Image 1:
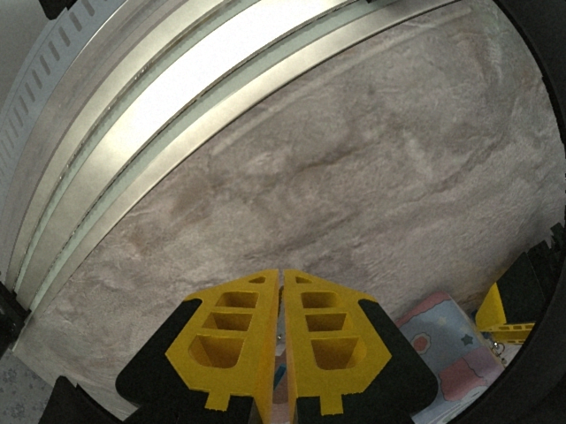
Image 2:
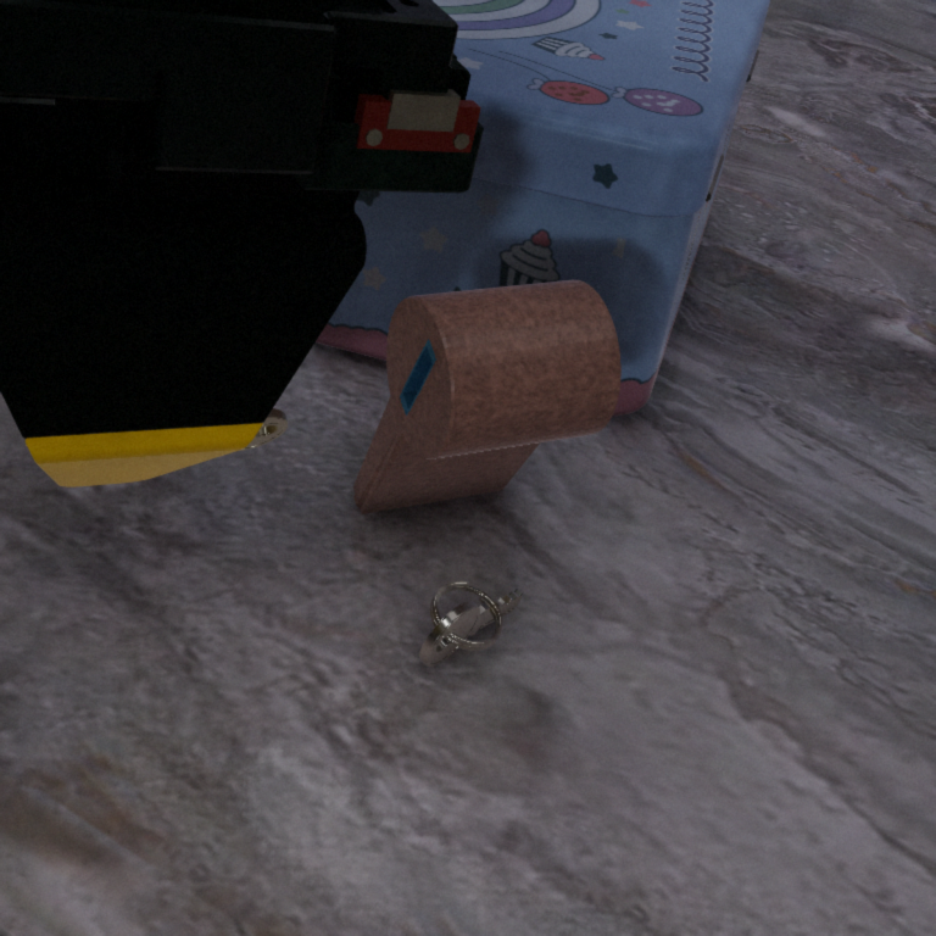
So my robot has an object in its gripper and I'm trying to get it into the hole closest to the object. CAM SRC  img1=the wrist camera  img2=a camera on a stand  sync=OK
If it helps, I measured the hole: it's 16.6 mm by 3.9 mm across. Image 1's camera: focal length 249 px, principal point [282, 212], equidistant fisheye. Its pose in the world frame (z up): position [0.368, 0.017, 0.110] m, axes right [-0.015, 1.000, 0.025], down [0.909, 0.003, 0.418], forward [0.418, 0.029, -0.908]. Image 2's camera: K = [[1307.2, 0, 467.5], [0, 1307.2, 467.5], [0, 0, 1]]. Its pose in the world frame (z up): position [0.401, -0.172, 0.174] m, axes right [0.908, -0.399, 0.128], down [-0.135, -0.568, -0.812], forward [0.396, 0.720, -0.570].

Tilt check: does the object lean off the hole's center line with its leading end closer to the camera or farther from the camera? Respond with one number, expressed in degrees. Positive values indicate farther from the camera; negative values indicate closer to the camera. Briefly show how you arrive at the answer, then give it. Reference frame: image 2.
Leading end at [287, 419]
10 mm back along its center line: [233, 434]
If it were straight, that would be at [233, 427]
The difference has a component of 3.2 px farther from the camera
At about 1.39 px/mm, that's 3.2 / 1.39 = 2.3 mm
Its back end leans asin(2.3 / 10) = 13° that way, so its leading end points closer to the camera
Answer: -13
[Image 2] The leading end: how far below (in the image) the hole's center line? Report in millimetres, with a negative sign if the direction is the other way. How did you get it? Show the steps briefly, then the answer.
Leading end at [287, 419], hole at [417, 378]
Gap along the axis ≈ 25.0 mm
Pushed straight in, it lands at [412, 402]
Its miss has a component of 23.3 px down in the image
Scale that way ≈ 5.31 px/mm
Offset = 23.3 / 5.31 = 4.4 mm
Answer: 4.4
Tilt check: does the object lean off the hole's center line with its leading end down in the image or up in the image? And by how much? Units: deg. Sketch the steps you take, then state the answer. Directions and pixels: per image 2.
Leading end at [287, 419]
10 mm back along its center line: [233, 434]
If it were straight, that would be at [233, 427]
The difference has a component of 7.5 px down in the image
At about 5.56 px/mm, that's 7.5 / 5.56 = 1.3 mm
Its back end leans asin(1.3 / 10) = 7° that way, so its leading end points up in the image
Answer: 7 degrees up
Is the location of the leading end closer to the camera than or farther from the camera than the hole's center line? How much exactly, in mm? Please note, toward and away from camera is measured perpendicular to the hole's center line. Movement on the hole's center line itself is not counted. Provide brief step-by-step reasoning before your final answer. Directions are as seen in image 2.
Image 2: leading end at [287, 419], hole at [417, 378]
Image 1: leading end at [276, 344], hole at [276, 378]
Let g be the gap along the axis, d the offset away from image 2's camera, and s the offset downward in image 2
s ≈ 4.4 mm
In image 2 it looks 24.5 mm out along the axis: 0.92 g + 0.38 d = 24.5
In image 1 it looks 0.8 mm across the axis (right is positive): 0.84 d - 0.54 s = 0.8
Solving: g = 25.1 mm, d = 3.8 mm
Answer: 3.8 mm farther
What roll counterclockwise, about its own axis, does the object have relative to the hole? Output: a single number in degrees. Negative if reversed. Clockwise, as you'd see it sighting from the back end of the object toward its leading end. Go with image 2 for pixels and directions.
-6
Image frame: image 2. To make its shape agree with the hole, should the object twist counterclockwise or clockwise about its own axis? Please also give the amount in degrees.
6 degrees counterclockwise
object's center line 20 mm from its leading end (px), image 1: [280, 309]
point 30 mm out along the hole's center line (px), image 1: [275, 348]
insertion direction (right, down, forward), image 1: [0.00, 0.91, 0.42]
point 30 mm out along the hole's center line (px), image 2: [262, 398]
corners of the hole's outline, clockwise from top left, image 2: [426, 345], [432, 363], [408, 410], [402, 392]
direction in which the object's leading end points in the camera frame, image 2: [0.94, -0.27, 0.18]
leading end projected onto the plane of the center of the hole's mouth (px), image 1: [277, 369]
